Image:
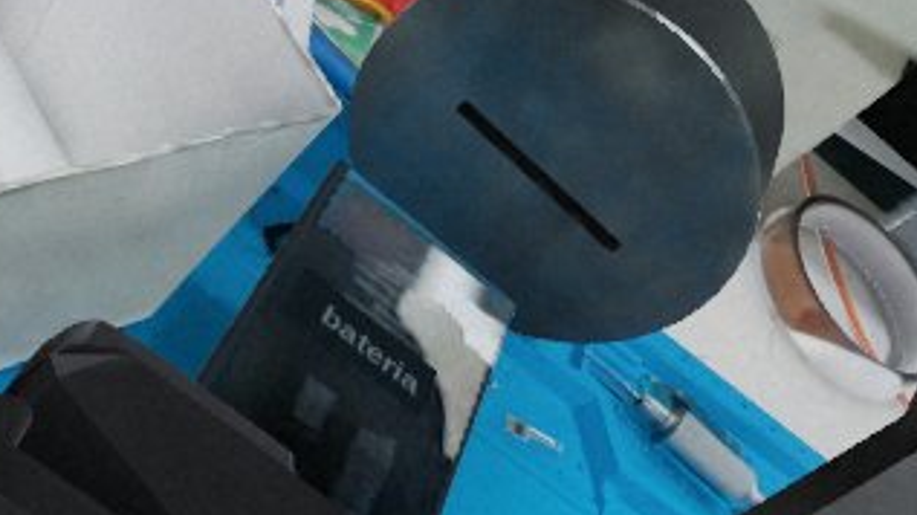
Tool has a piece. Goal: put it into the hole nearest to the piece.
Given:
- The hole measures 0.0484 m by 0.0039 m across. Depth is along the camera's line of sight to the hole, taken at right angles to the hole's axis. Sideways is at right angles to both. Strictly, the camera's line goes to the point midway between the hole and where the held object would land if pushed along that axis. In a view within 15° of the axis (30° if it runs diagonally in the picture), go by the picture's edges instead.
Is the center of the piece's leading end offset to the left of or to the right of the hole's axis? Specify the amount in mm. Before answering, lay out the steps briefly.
Leading end at (427, 234), hole at (539, 177)
Gap along the axis ≈ 34.4 mm
Pushed straight in, it lands at (484, 151)
Its miss has a component of 60.8 px to the left
Scale that way ≈ 4.47 px/mm
Offset = 60.8 / 4.47 = 13.6 mm
So: left, 13.6 mm
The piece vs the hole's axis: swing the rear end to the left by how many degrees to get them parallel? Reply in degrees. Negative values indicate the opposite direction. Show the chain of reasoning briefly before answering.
Leading end at (427, 234)
50 mm back along its center line: (345, 402)
If it were straight, that would be at (320, 393)
The difference has a component of 26.2 px to the right
At about 5.84 px/mm, that's 26.2 / 5.84 = 4.5 mm
Its rear end leans asin(4.5 / 50) = 5° that way, so its leading end points to the left
So: 5
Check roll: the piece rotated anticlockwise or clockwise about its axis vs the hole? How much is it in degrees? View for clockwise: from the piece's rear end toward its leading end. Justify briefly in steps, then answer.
Across its leading end, its midline runs from (341, 162) to (510, 304)
Matched to the hole, that would run from (339, 163) to (512, 303)
So it's rolled about 1° clockwise
So: clockwise, 1°
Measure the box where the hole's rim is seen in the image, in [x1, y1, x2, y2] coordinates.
[454, 98, 623, 253]
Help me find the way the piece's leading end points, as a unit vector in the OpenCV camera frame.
[0.32, -0.61, 0.73]
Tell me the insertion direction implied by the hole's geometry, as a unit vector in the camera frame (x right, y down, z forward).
[0.40, -0.58, 0.71]
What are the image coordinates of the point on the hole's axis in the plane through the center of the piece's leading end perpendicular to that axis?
(488, 264)
